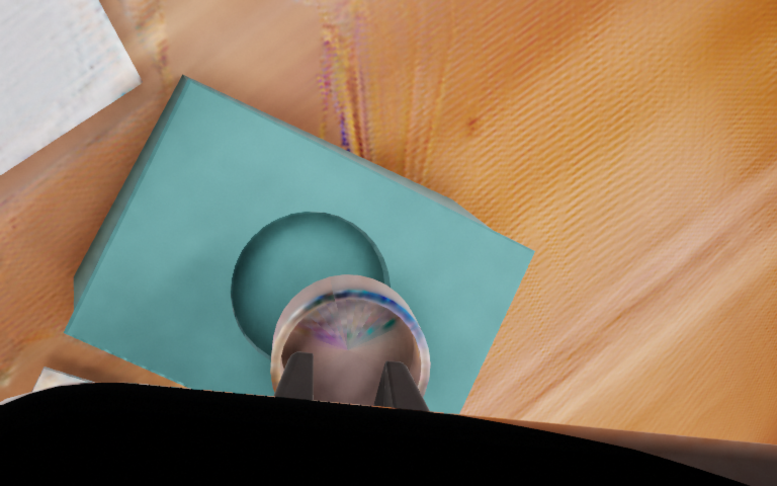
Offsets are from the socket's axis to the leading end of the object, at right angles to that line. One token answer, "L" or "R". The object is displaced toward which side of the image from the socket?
R

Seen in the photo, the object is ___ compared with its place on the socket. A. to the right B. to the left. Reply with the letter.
A

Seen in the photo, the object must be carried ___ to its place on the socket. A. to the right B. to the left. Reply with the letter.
B

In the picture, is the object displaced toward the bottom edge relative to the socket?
Yes

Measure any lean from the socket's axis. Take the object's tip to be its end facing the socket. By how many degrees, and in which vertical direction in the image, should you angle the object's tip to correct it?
9° down

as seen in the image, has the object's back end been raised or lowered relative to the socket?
it's been lowered.

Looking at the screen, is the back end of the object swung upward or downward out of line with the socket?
downward

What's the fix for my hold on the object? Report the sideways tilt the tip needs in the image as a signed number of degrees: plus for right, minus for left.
-4°

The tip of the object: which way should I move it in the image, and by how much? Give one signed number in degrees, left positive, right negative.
4°

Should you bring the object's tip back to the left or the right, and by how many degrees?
The left, 4°
